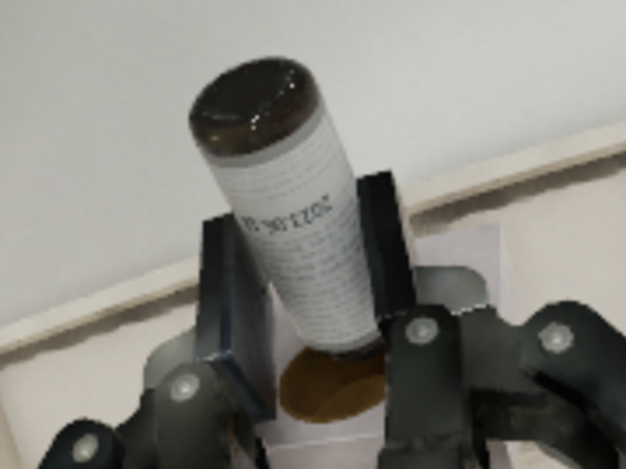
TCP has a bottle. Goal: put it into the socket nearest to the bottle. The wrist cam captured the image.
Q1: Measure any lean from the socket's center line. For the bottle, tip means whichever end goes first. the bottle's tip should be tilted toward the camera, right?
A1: yes

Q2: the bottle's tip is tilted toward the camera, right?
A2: no

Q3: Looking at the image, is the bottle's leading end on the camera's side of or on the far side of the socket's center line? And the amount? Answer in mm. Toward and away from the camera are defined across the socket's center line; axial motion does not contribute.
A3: 2.7 mm to the far side

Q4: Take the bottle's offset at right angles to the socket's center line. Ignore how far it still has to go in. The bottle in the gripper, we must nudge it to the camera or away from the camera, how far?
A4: To the camera, 2.7 mm.

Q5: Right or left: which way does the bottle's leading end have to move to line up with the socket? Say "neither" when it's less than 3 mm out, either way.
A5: left

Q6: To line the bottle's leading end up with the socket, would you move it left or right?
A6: left
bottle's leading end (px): (358,333)
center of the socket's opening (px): (342,371)
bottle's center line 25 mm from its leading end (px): (324,260)
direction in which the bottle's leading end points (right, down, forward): [0.32, 0.57, 0.75]
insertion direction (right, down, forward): [0.36, 0.72, 0.59]
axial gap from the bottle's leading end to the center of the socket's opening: 5.8 mm
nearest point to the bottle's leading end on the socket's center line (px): (334,352)
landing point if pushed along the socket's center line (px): (366,352)
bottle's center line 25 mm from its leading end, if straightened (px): (318,245)
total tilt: 13 deg
